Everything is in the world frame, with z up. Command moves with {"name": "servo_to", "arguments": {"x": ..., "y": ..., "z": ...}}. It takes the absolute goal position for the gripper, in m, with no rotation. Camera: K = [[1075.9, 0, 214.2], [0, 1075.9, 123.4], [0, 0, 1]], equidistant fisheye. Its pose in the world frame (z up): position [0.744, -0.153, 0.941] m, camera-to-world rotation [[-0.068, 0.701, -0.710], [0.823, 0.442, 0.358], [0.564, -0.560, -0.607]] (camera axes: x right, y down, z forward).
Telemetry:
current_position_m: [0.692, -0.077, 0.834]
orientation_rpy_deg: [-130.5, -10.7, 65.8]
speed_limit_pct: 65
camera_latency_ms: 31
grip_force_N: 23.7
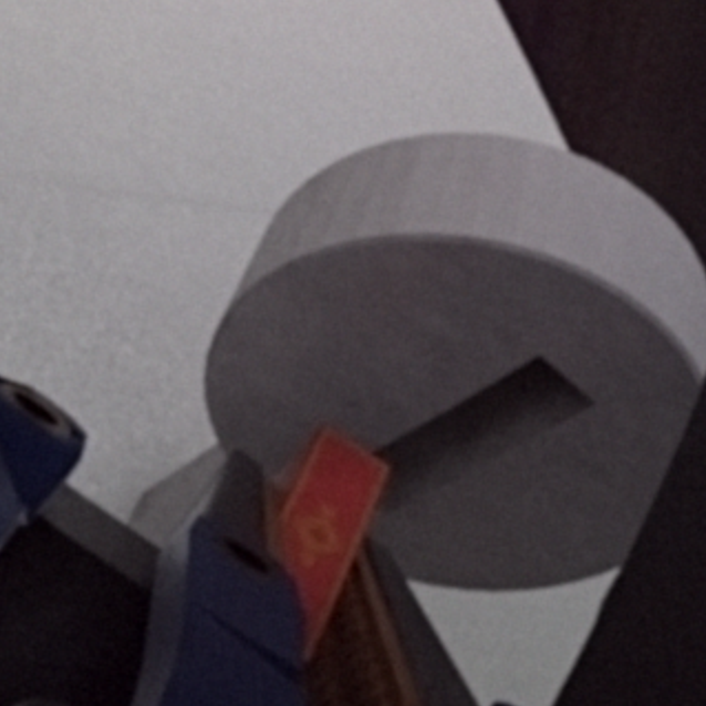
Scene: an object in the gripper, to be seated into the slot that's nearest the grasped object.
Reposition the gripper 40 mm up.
{"name": "servo_to", "arguments": {"x": 0.692, "y": -0.077, "z": 0.874}}
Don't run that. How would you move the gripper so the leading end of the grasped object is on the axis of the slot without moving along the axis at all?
{"name": "servo_to", "arguments": {"x": 0.696, "y": -0.064, "z": 0.850}}
